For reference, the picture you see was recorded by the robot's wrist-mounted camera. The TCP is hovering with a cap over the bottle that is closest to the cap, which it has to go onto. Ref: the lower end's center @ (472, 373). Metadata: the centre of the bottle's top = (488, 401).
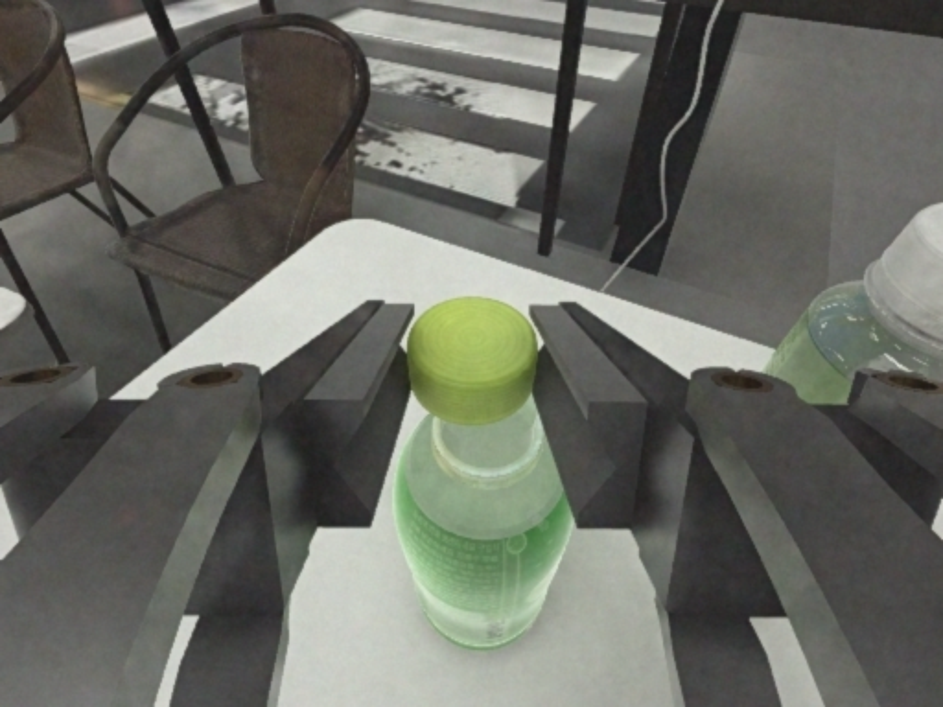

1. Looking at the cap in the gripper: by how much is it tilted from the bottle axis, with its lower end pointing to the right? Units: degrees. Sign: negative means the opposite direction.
0
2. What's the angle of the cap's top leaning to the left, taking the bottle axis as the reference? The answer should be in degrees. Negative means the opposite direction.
0
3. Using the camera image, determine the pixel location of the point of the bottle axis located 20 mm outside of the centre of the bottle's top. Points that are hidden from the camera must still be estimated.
(490, 349)
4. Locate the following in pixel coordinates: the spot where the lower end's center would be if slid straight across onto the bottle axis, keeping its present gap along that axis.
(489, 380)
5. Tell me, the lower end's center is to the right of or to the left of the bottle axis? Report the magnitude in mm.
4 mm left
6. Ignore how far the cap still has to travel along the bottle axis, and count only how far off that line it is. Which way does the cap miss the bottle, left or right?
left
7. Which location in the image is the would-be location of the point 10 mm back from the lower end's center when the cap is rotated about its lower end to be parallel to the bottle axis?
(472, 346)
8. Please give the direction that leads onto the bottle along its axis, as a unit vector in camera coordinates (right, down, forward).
[0.00, 0.66, 0.75]
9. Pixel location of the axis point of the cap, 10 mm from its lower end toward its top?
(472, 345)
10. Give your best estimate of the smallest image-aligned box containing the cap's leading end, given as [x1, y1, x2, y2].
[409, 330, 534, 425]
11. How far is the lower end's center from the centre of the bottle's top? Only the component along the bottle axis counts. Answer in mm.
9 mm
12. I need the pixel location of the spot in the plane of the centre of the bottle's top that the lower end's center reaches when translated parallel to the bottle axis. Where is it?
(472, 395)
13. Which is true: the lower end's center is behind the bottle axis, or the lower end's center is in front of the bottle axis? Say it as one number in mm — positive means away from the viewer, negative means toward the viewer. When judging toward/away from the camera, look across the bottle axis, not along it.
2
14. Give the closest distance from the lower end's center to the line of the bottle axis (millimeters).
5
